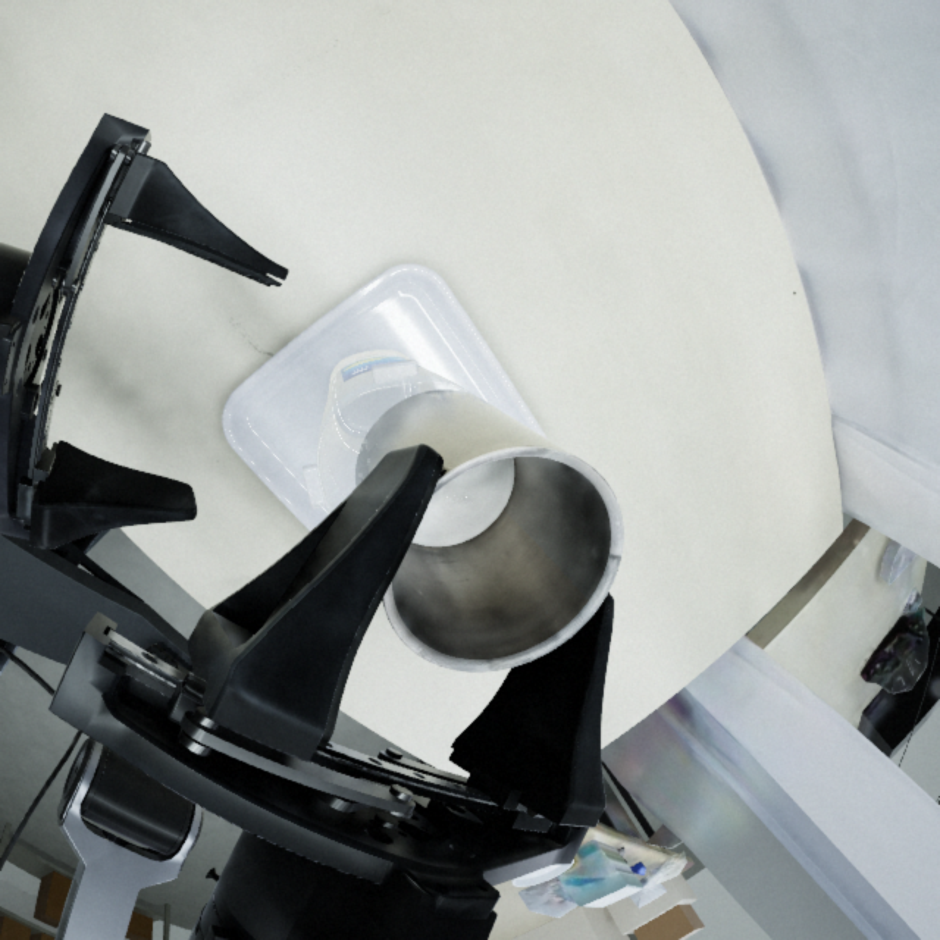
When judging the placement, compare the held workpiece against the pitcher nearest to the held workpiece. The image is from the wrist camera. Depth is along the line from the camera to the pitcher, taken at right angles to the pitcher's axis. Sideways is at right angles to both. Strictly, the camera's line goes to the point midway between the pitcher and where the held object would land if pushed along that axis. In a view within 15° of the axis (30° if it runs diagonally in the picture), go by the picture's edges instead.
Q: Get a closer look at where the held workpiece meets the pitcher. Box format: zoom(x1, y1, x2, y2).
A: zoom(180, 280, 560, 660)
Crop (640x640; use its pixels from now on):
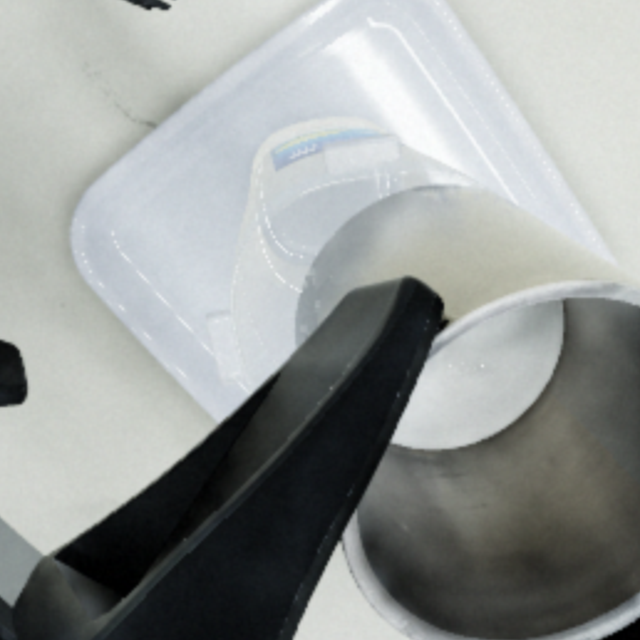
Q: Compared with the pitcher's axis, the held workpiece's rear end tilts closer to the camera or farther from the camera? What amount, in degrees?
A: 0°
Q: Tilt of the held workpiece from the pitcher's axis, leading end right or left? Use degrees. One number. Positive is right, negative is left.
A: -1
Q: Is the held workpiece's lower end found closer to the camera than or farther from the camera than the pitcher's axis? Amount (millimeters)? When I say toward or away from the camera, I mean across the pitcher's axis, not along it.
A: Farther, 5.1 mm
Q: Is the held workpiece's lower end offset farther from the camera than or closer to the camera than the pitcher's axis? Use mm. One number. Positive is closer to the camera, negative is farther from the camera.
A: -5.1
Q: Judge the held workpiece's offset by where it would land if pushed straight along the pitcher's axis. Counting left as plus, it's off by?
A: -9.1 mm
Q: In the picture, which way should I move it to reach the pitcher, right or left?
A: left
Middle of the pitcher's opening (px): (395, 326)
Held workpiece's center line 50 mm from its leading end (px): (502, 414)
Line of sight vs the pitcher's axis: 23°
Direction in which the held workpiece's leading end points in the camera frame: [-0.30, -0.33, 0.90]
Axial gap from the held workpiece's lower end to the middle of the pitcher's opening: 1.0 mm
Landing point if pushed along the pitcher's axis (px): (437, 324)
